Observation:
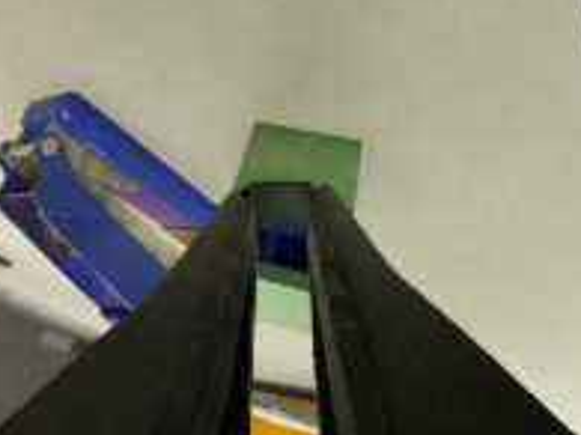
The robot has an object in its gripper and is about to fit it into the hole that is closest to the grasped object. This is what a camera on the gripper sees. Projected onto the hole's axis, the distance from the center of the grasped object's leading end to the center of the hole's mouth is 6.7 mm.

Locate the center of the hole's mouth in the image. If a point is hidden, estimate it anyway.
(295, 248)

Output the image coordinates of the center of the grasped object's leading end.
(283, 239)

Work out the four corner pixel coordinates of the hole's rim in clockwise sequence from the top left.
(270, 225), (327, 238), (321, 274), (262, 259)

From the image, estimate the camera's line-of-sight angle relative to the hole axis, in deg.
19

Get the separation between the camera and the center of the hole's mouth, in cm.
13.1 cm

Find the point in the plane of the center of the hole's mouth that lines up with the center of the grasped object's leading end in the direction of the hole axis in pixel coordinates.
(284, 250)

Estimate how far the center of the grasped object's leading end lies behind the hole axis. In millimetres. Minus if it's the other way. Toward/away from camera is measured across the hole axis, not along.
-0.1

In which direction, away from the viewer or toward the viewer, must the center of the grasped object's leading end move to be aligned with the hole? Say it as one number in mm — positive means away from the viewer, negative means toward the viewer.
0.1

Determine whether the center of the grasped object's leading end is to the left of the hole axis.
yes

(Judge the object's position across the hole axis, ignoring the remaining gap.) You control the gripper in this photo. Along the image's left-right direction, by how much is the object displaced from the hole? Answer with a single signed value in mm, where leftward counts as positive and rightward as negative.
+2.8 mm

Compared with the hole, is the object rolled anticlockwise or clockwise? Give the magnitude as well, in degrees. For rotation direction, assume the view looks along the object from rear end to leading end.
13° anticlockwise

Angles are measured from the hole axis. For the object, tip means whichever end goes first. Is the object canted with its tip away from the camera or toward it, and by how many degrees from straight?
Tip away from the camera, 8°

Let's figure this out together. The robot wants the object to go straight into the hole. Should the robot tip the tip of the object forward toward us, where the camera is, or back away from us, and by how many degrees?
Forward toward us, 8 degrees.

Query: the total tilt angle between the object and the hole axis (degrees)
8
